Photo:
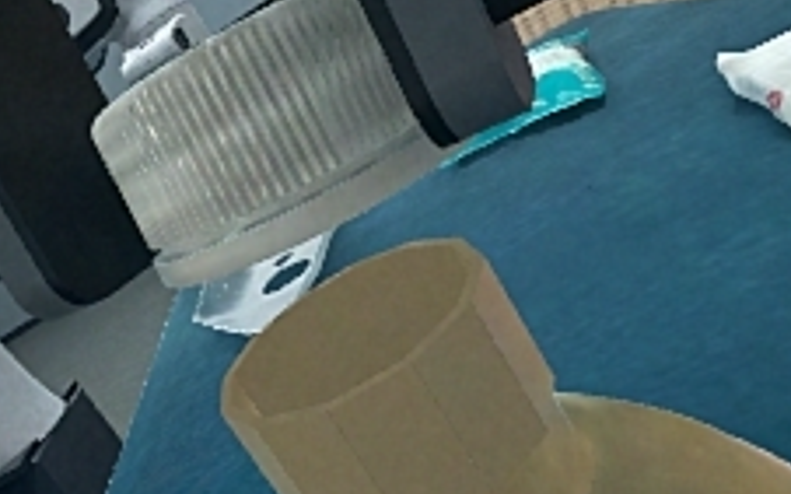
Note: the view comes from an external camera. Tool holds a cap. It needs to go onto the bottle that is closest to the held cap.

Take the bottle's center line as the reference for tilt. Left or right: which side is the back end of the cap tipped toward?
Right
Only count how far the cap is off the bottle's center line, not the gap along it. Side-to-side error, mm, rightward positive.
4.7 mm
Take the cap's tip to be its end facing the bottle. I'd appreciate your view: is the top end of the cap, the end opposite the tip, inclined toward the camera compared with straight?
No
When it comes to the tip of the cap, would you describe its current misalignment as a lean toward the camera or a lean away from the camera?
Toward
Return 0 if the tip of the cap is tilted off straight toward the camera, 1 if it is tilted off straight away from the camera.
0
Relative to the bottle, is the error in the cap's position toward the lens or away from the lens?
Away from the lens
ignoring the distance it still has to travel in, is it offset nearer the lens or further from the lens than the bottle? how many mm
further from the lens, 3.8 mm
